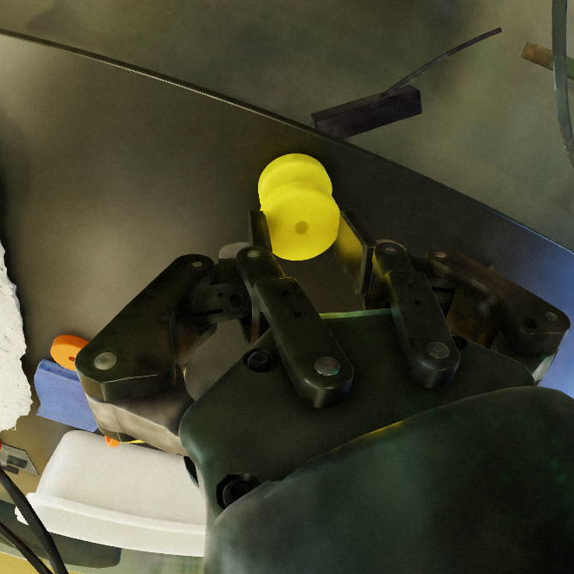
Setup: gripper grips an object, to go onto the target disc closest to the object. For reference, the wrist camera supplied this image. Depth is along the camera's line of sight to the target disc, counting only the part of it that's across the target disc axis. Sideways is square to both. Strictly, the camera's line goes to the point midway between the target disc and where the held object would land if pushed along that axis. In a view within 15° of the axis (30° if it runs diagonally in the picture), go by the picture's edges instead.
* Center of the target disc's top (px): (296, 195)
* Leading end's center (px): (297, 215)
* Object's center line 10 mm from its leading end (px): (301, 226)
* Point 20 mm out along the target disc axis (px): (304, 219)
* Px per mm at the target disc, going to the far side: 1.7
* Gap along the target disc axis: 13.7 mm
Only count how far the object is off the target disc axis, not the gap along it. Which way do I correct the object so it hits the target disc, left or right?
right
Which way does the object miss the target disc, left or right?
left
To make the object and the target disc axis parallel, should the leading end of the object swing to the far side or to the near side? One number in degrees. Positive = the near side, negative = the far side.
+4
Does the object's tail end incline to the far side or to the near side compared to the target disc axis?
Near side
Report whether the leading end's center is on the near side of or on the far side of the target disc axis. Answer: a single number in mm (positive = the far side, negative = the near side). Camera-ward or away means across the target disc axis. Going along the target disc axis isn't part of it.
+1.5
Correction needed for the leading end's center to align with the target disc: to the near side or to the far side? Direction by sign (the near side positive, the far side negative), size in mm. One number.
+1.5
